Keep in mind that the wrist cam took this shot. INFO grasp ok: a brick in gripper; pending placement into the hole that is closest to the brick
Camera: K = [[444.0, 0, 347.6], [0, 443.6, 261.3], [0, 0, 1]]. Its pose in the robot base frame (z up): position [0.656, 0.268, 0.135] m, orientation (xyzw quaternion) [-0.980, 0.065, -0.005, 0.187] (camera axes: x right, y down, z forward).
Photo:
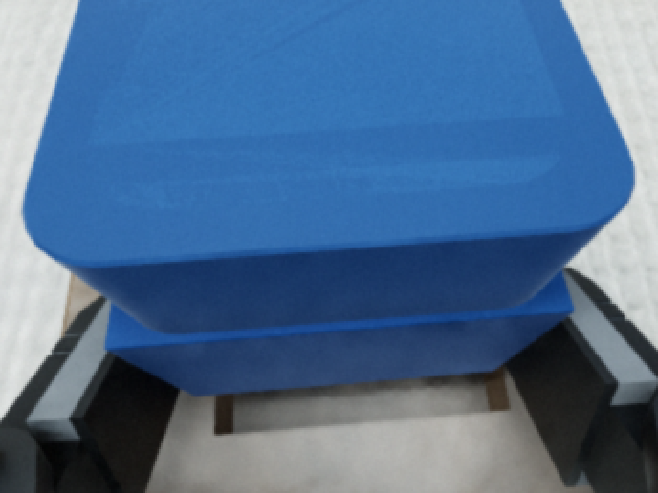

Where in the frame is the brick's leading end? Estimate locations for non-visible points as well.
x=335, y=249

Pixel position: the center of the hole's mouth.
x=351, y=282

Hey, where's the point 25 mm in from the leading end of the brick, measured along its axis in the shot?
x=332, y=188

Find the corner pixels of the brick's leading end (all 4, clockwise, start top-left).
x=209, y=154, x=443, y=139, x=495, y=371, x=193, y=396

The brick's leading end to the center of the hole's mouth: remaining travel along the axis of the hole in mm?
3.7 mm

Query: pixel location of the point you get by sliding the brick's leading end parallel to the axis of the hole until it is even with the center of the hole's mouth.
x=336, y=255

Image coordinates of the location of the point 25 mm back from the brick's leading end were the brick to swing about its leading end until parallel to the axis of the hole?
x=330, y=197

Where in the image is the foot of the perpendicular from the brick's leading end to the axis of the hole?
x=351, y=277

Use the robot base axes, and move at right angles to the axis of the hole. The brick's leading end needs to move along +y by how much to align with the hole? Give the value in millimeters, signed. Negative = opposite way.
-7.3

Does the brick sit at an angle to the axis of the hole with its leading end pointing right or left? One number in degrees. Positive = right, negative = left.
-1

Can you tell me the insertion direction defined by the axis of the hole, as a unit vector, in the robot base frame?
[0.00, 0.00, -1.00]

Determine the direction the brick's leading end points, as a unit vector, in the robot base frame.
[-0.02, -0.07, -1.00]

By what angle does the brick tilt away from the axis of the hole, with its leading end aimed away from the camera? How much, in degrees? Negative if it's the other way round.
-4

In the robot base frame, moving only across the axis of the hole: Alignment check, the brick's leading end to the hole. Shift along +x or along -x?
+x

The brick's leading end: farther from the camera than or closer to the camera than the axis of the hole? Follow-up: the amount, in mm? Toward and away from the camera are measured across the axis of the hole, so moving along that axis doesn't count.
7.1 mm farther

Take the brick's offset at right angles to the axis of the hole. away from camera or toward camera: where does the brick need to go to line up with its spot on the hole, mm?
toward camera, 7.1 mm
